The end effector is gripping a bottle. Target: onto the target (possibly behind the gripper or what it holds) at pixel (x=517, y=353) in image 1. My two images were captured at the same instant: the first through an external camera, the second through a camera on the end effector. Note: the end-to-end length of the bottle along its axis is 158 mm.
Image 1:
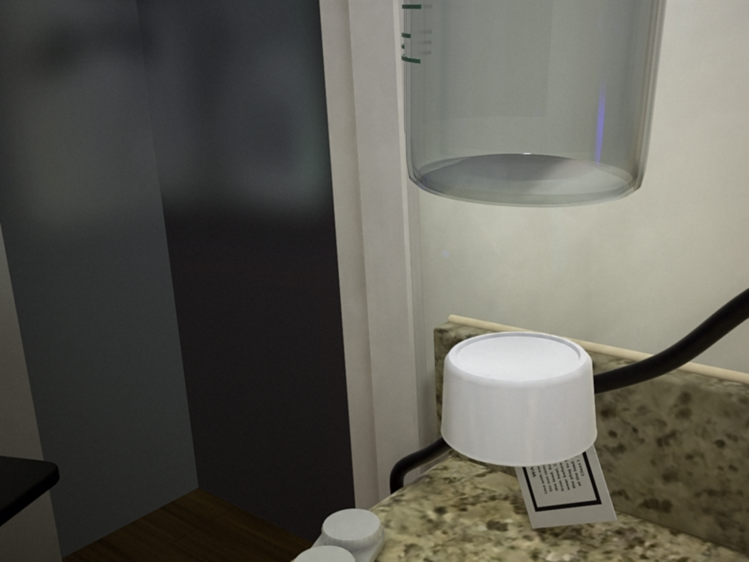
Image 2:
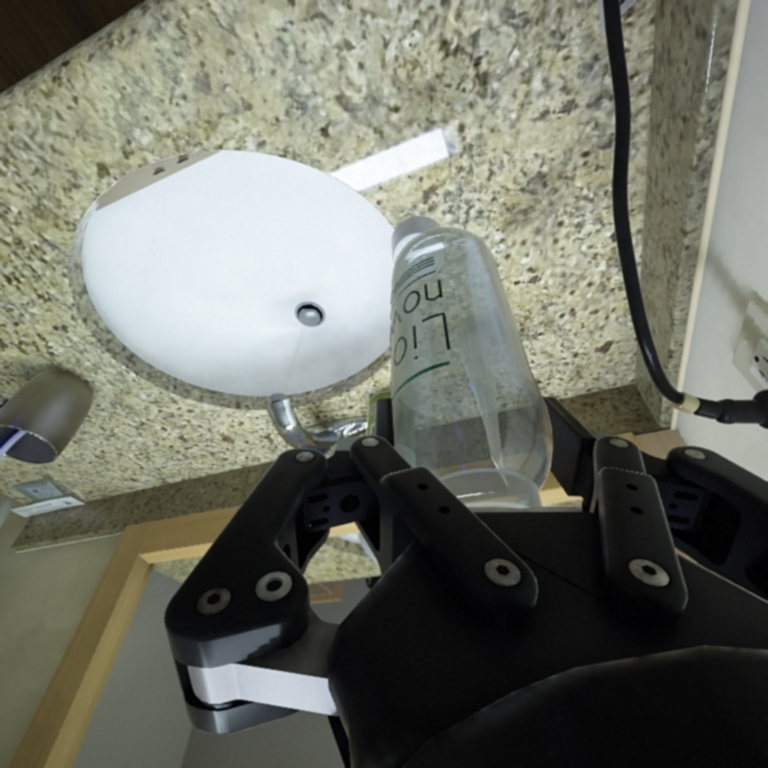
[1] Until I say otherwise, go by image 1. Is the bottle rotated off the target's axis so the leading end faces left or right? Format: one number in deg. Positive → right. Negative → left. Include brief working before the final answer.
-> Leading end at (522, 182)
30 mm back along its center line: (529, 52)
If it were straight, that would be at (521, 52)
The difference has a component of 8.4 px right
At about 4.45 px/mm, that's 8.4 / 4.45 = 1.9 mm
Its rear end leans asin(1.9 / 30) = 4° that way, so its leading end points left
=> -4
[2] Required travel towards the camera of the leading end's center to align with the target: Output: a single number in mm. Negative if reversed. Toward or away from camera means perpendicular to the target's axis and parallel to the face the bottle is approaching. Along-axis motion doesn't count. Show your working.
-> Image 1: leading end at (522, 182), target at (517, 353)
Image 2: leading end at (442, 271), target at (419, 257)
Let g be the gap along the axis, d the offset away from image 1's camera, and s the offset to the right in image 1
s ≈ 1.6 mm
In image 1 it looks 40.8 mm out along the axis: 0.93 g + 0.36 d = 40.8
In image 2 it looks 8.8 mm out along the axis: 0.48 g - 0.63 d + 0.61 s = 8.8
Solving: g = 37.6 mm, d = 16.2 mm
=> 16.2
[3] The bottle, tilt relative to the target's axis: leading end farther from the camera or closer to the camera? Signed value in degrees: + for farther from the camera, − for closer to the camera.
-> 2
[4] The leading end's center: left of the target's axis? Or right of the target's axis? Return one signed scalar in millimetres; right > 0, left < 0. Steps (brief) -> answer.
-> Leading end at (522, 182), target at (517, 353)
Gap along the axis ≈ 37.5 mm
Pushed straight on, it lands at (523, 330)
Its miss has a component of 6.9 px right
Scale that way ≈ 4.18 px/mm
Offset = 6.9 / 4.18 = 1.7 mm
=> 1.7
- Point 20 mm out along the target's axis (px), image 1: (516, 271)
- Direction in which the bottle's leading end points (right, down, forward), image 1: [0.00, 0.95, 0.32]
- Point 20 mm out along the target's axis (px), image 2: (420, 273)
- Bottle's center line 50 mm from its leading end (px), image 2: (451, 333)
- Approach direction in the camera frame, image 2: [0.03, -0.71, 0.70]
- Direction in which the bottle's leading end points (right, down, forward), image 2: [0.00, -0.76, 0.65]
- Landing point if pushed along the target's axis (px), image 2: (438, 240)
